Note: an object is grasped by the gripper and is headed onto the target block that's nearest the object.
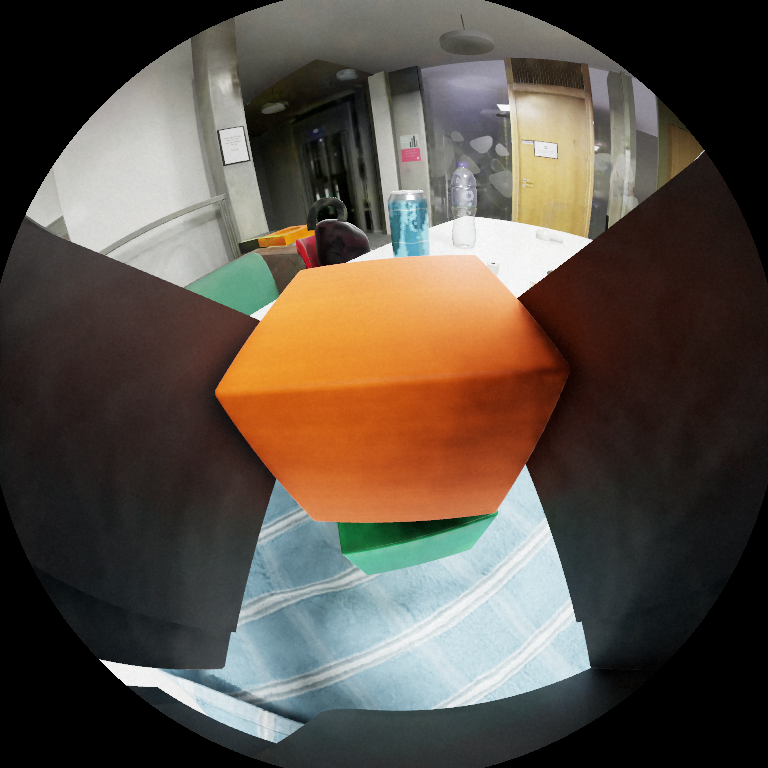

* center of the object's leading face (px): (401, 446)
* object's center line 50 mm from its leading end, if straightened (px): (385, 292)
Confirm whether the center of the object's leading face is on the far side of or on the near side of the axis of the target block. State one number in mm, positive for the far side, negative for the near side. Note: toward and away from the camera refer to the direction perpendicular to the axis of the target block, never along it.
2
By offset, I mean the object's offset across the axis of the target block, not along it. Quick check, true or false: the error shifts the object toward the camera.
False
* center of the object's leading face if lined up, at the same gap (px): (402, 451)
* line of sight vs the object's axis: 34 degrees
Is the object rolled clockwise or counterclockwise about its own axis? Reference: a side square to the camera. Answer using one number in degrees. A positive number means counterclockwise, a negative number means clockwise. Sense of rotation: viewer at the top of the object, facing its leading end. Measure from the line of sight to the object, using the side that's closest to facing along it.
-3
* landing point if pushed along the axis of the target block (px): (403, 464)
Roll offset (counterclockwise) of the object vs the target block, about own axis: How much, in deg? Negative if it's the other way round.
-12
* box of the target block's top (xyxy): [326, 402, 500, 555]
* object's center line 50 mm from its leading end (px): (386, 293)
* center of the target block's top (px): (403, 469)
